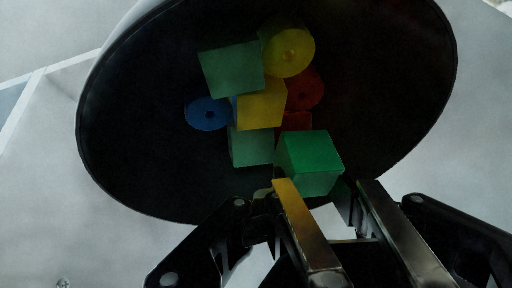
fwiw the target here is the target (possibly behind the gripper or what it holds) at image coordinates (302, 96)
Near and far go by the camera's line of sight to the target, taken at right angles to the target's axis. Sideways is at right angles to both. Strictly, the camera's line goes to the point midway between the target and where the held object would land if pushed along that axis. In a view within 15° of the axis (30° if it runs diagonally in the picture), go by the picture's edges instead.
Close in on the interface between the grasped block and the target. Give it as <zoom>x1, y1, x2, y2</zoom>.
<zoom>240, 40, 420, 220</zoom>
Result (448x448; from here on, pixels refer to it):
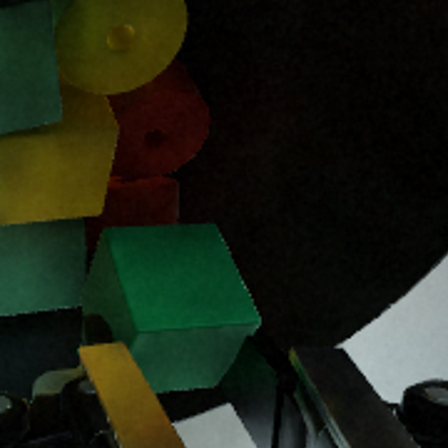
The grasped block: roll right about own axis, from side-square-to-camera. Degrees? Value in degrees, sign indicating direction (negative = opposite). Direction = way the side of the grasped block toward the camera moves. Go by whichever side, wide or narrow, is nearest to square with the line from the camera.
27
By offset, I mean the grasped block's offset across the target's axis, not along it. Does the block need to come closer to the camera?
Yes.
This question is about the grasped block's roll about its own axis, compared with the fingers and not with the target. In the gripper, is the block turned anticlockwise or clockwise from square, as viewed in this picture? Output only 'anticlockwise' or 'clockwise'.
clockwise
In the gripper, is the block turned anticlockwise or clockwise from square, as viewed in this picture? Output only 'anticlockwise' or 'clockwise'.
clockwise
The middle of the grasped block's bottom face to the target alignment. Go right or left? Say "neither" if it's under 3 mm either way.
right
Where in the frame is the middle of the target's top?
[154, 139]
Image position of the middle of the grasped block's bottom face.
[144, 262]
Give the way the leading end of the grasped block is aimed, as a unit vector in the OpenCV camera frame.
[-0.18, -0.77, 0.61]
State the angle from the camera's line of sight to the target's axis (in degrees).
46°
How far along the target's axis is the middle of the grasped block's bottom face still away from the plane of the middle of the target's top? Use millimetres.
26.9 mm
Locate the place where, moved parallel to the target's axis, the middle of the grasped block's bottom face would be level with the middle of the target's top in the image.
[118, 192]
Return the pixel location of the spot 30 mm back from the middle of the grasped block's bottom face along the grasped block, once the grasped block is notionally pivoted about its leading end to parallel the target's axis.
[179, 357]
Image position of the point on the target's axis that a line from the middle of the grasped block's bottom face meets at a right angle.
[187, 210]
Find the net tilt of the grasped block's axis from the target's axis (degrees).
1°
